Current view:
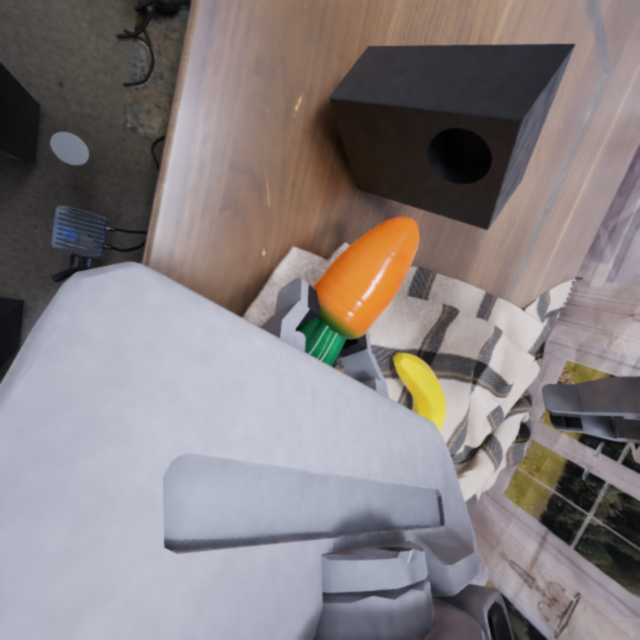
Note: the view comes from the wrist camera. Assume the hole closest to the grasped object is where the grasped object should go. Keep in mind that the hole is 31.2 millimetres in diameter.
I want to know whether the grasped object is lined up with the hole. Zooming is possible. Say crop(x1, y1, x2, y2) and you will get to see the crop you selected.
crop(250, 60, 570, 380)
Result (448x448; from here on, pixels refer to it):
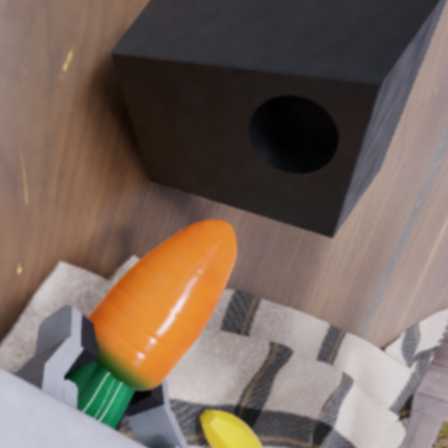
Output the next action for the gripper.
Swing the grasped object's rear end 4.4 degrees to the right and 10.6 degrees nearer to the camera, pivoting on its leading end. Shift the grasped object 15 mm nearer to the camera. Then slide it straight in.
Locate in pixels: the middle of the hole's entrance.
(290, 138)
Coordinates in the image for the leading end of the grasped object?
(227, 224)
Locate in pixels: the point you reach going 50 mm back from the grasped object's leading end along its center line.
(143, 326)
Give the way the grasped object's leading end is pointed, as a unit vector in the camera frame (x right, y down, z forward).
[0.63, -0.77, -0.12]
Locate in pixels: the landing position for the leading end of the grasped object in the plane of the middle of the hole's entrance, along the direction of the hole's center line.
(270, 164)
